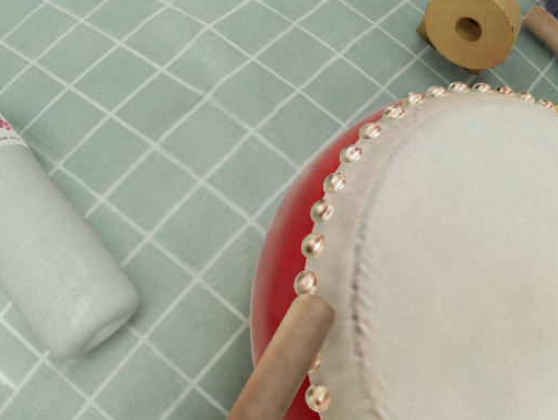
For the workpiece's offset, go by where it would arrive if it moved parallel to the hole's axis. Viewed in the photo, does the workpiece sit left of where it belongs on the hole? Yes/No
No
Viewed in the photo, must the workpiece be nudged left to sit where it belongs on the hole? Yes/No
Yes
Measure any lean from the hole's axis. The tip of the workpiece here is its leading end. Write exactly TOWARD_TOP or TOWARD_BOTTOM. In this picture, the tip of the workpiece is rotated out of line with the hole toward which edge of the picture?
TOWARD_TOP
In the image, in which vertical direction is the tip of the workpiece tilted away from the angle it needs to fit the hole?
Up
